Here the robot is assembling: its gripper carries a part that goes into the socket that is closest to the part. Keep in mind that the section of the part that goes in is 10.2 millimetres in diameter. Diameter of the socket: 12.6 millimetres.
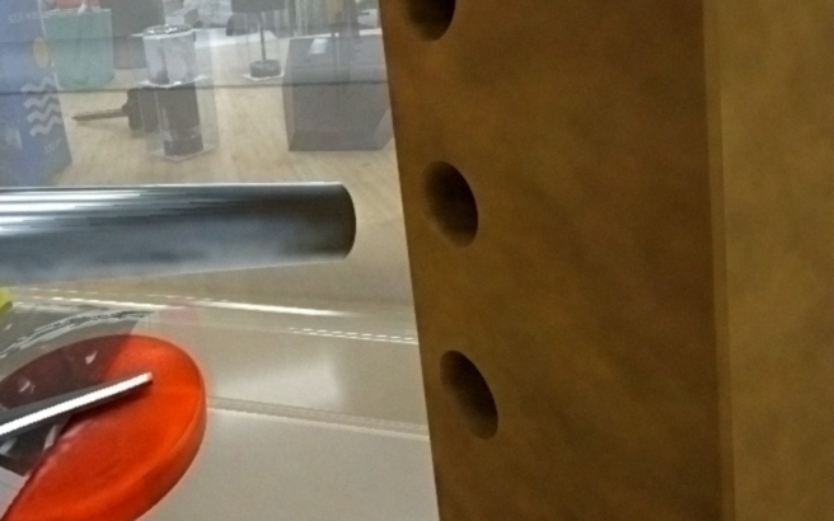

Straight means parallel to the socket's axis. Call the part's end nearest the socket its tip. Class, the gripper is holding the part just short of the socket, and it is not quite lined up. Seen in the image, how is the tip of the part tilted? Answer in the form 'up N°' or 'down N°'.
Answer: down 11°
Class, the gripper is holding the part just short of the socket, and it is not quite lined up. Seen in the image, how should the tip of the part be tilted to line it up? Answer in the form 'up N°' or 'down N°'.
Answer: up 11°
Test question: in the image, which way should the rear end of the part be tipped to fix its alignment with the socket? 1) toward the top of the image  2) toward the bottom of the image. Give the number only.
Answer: 2
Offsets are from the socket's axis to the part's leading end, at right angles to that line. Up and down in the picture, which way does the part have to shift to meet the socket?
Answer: Down
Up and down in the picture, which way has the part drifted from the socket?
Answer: Up
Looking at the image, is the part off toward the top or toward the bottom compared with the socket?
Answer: It's off toward the top of the image.
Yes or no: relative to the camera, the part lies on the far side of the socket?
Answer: No
